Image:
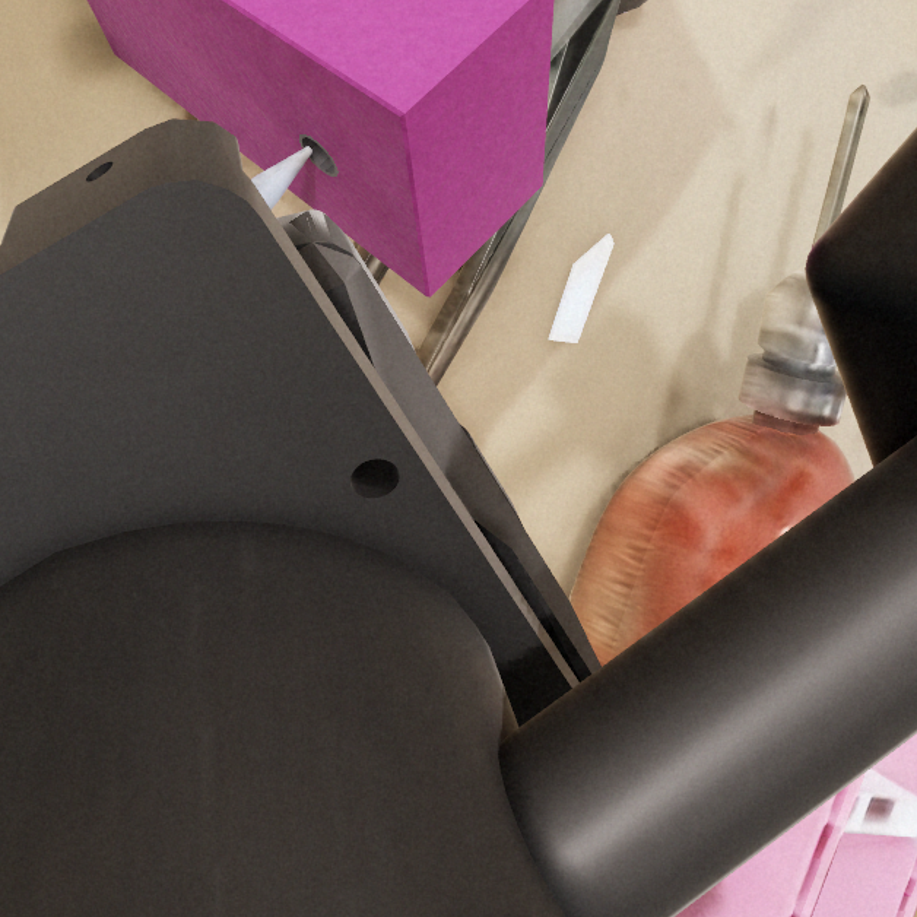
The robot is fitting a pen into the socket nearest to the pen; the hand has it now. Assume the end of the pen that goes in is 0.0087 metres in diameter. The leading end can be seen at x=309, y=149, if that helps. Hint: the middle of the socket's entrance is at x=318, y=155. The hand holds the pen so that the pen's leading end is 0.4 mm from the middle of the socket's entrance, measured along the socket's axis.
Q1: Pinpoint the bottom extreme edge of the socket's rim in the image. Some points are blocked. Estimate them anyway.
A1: x=334, y=173

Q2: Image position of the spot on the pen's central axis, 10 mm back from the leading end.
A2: x=276, y=180

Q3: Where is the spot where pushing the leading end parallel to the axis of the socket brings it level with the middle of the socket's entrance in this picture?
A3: x=311, y=148

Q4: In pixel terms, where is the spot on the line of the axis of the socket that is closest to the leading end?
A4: x=316, y=156

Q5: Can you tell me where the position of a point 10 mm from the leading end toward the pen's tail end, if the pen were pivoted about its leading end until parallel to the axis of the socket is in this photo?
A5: x=274, y=181

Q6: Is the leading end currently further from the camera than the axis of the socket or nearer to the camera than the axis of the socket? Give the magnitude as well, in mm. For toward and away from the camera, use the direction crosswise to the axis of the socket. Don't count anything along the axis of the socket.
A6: further, 0.3 mm

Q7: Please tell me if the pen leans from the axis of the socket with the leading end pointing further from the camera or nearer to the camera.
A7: further

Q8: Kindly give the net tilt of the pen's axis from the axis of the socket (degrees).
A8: 7°
